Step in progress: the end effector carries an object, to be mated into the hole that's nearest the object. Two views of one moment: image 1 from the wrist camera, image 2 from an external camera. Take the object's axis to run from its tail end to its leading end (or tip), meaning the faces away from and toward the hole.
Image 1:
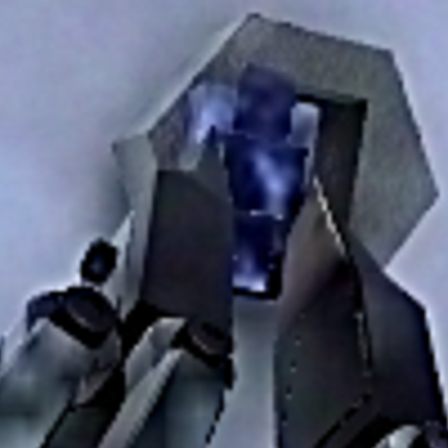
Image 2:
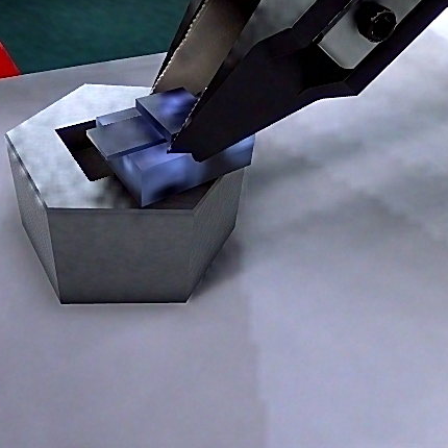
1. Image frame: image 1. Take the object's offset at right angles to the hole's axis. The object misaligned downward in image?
Yes

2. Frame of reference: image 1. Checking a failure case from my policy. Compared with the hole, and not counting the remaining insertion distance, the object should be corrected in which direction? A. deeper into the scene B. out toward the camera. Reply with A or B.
A

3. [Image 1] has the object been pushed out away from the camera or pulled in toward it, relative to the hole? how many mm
pulled in toward the camera, 12.4 mm

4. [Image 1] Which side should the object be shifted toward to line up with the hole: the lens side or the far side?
the far side

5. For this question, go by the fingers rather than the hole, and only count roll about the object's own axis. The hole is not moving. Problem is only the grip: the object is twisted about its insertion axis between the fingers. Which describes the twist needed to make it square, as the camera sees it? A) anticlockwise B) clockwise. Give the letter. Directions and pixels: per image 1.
B

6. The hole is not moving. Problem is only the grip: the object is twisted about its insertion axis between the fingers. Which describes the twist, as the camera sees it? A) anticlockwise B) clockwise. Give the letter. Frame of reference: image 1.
A

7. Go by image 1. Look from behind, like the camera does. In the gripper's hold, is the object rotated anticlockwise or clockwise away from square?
It's rotated anticlockwise by 17 degrees.
